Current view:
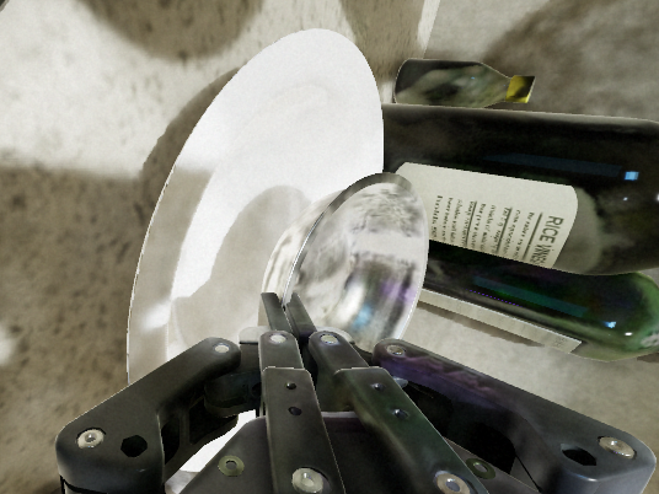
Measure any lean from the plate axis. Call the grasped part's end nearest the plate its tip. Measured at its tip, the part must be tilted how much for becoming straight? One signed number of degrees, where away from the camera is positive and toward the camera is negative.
-14°
